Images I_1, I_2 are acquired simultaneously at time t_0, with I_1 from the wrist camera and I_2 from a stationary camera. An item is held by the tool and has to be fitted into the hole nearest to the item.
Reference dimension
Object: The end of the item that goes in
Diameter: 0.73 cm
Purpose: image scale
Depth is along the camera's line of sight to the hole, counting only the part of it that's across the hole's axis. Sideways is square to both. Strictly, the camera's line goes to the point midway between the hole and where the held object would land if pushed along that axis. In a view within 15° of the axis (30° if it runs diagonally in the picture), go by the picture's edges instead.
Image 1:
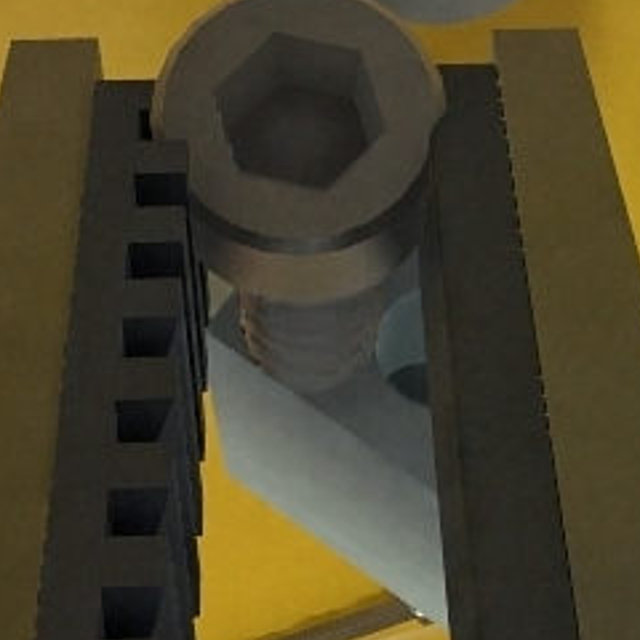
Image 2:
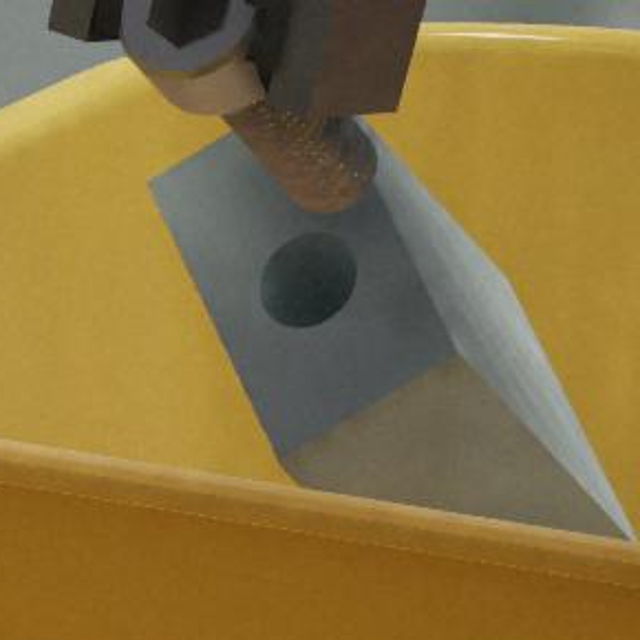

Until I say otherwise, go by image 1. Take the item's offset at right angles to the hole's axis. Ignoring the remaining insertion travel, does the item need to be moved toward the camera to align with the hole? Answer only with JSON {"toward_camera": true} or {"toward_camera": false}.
{"toward_camera": false}
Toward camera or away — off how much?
5.2 mm toward the camera.
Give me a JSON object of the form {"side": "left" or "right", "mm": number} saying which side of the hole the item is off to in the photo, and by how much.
{"side": "left", "mm": 7.6}
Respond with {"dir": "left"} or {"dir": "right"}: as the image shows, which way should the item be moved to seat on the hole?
{"dir": "right"}
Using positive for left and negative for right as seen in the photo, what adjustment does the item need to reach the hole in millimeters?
-7.6 mm
